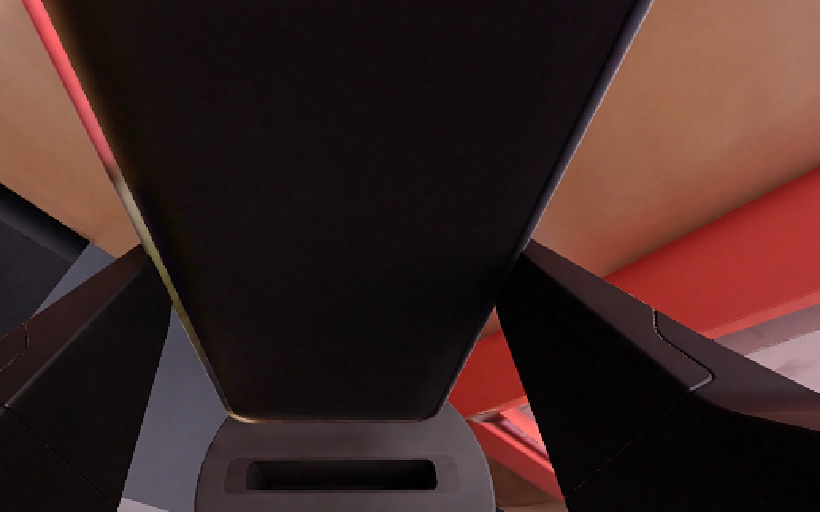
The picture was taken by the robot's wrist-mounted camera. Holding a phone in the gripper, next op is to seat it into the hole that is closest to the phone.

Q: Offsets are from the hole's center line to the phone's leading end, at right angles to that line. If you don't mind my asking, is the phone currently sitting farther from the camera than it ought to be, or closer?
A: farther
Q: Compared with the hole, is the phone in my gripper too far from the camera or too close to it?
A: It's too far from the camera.
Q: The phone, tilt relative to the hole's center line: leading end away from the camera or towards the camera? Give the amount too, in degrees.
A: away, 7°
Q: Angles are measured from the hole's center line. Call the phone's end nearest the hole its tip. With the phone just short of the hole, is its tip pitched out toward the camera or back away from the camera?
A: Back away from the camera
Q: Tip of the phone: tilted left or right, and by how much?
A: Left by 4°
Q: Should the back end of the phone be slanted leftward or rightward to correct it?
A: It should be slanted leftward.
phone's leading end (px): (332, 412)
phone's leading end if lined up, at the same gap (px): (332, 440)
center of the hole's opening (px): (338, 474)
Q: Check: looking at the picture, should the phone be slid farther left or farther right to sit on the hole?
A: Farther left
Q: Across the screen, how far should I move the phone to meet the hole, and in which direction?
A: 2.0 mm to the left
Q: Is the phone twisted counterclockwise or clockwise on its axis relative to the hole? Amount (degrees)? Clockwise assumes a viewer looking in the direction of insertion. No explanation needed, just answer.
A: counterclockwise, 1°
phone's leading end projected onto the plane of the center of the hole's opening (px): (338, 448)
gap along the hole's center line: 31.4 mm
